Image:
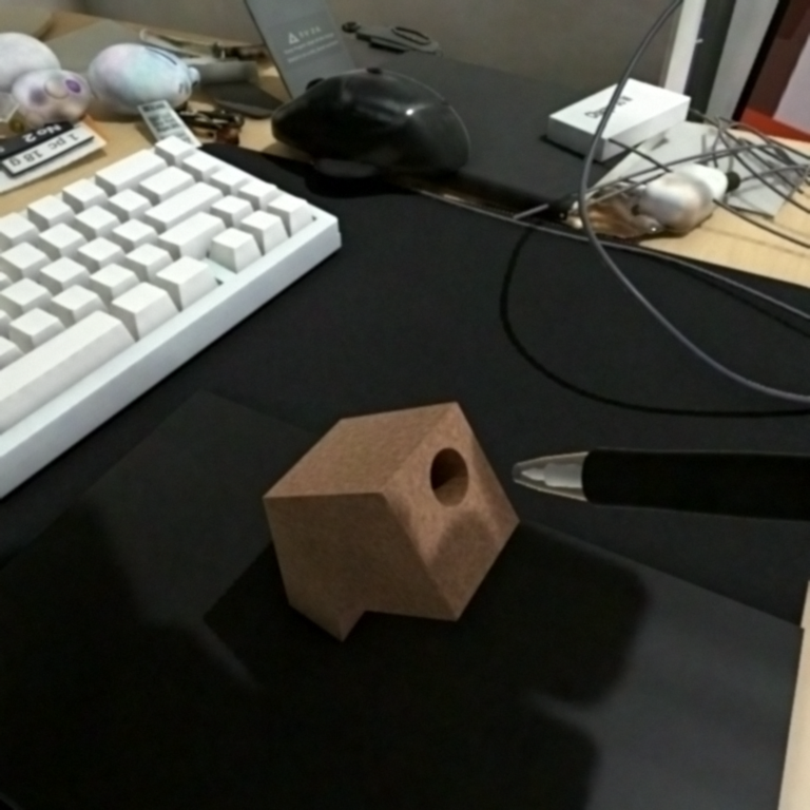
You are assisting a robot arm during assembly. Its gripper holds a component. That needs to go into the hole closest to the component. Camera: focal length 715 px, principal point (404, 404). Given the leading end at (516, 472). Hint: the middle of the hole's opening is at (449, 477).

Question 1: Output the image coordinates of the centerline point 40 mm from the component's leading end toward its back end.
(718, 483)
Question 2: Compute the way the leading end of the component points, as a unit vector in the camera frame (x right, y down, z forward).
[-0.77, 0.01, 0.64]
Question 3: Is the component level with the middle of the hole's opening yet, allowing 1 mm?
no
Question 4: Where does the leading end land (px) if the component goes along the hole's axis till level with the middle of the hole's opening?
(449, 476)
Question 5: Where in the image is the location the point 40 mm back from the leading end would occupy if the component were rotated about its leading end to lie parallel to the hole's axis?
(712, 460)
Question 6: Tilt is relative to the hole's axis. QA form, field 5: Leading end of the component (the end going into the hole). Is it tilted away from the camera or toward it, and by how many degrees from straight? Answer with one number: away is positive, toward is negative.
-4°
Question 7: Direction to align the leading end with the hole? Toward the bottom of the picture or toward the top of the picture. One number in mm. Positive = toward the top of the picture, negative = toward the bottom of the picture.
-0.2
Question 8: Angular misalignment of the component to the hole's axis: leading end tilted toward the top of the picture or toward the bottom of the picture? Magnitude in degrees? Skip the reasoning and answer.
up, 6°
